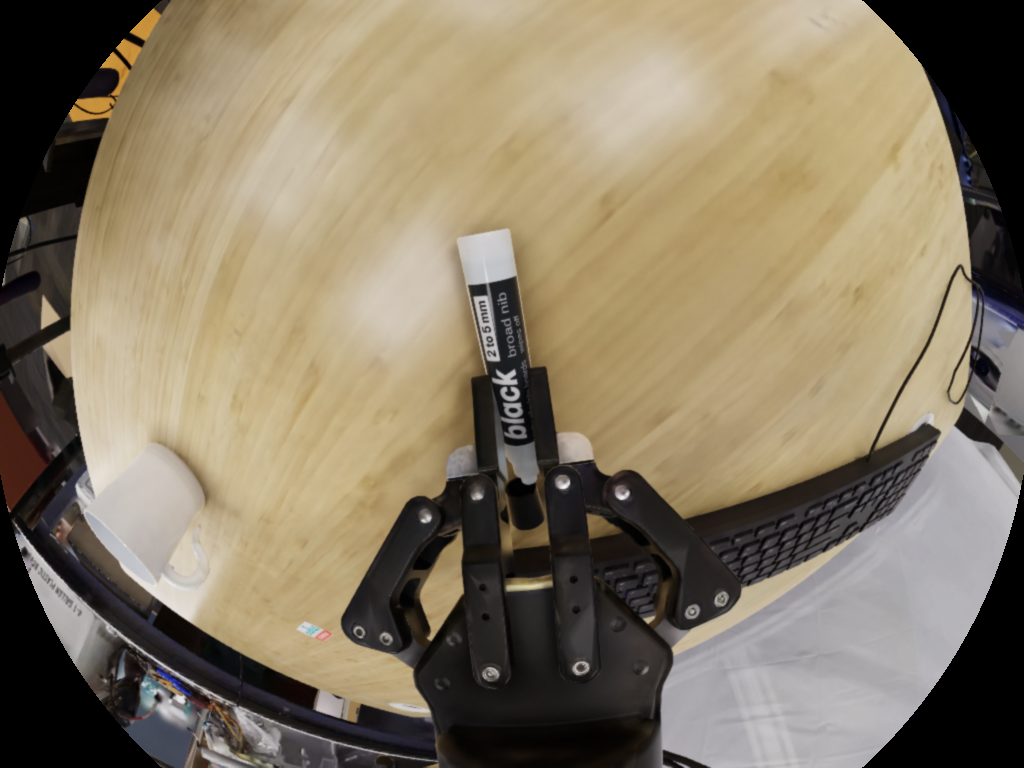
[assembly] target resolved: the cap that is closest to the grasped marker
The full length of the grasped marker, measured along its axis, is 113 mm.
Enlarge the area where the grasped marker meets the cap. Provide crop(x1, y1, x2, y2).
crop(470, 420, 580, 530)
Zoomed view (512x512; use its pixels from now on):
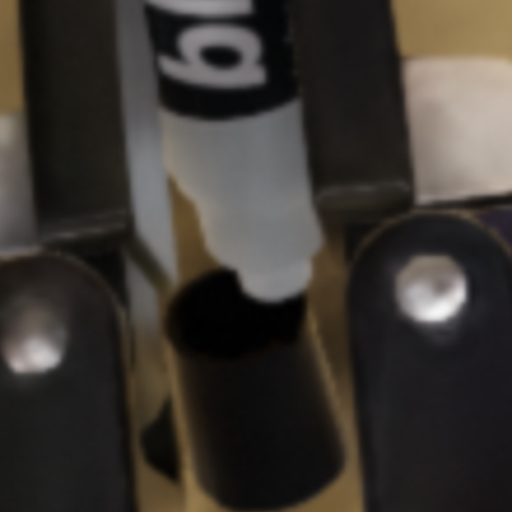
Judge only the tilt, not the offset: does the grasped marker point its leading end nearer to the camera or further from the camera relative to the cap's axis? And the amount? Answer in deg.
3.3° nearer
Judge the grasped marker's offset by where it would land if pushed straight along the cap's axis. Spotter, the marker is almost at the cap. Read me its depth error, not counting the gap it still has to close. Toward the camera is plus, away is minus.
+9.6 mm
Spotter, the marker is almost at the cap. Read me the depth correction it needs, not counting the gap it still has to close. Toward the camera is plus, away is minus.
-9.6 mm
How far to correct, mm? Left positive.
4.8 mm
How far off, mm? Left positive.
-4.8 mm
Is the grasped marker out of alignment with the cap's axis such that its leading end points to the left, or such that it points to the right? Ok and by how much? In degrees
1.1° left
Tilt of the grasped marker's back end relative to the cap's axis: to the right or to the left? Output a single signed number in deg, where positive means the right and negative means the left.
1.1
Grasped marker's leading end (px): [287, 334]
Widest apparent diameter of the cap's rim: 123 px
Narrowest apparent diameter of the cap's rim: 85 px
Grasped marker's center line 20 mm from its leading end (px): [258, 177]
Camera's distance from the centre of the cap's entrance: 17.8 cm
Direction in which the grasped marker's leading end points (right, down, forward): [0.17, 0.89, 0.42]
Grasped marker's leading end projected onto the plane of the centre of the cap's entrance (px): [294, 365]
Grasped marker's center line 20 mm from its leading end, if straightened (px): [256, 186]
